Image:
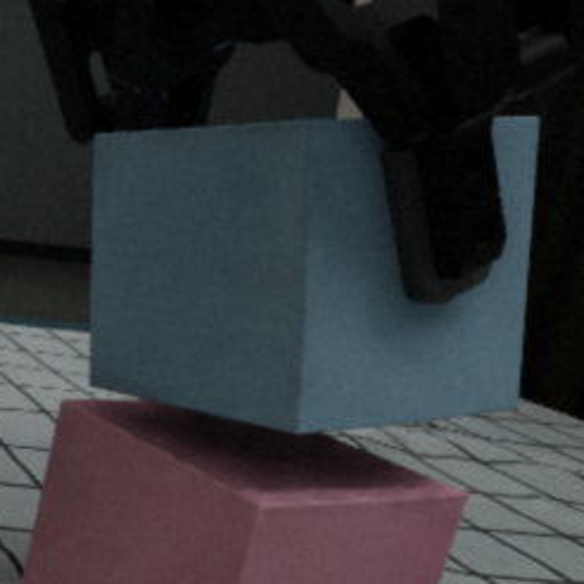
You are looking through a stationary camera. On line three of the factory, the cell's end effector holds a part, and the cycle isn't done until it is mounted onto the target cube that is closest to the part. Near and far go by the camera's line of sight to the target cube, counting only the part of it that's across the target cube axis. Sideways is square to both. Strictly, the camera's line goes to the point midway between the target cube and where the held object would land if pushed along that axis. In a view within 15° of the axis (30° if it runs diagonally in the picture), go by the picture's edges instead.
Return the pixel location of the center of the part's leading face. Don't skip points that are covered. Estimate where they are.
[289, 398]
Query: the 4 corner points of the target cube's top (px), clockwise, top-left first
[58, 398], [246, 399], [474, 494], [261, 502]
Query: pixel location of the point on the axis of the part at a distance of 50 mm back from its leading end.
[297, 208]
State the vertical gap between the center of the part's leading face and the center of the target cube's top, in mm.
13 mm
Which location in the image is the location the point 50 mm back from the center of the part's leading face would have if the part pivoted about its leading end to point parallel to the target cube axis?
[339, 212]
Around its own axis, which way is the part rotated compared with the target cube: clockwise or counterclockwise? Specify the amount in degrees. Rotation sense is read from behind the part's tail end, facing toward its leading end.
0 degrees
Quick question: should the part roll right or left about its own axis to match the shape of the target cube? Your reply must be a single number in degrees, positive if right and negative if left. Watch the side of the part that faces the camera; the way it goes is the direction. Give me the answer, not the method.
0
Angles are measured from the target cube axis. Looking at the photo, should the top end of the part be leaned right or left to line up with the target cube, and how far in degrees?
Right, 11°
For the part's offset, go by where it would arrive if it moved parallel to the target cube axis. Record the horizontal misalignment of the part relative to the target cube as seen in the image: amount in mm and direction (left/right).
6 mm right
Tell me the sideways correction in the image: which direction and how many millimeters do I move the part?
Left, 6 mm
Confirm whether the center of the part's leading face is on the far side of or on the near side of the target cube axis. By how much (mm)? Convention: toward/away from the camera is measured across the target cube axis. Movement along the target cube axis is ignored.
Can't tell exactly from this view: somewhere between 3 mm to the far side and 14 mm to the far side. A closer look or another angle would help.
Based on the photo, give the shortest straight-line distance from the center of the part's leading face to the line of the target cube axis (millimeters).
7 mm
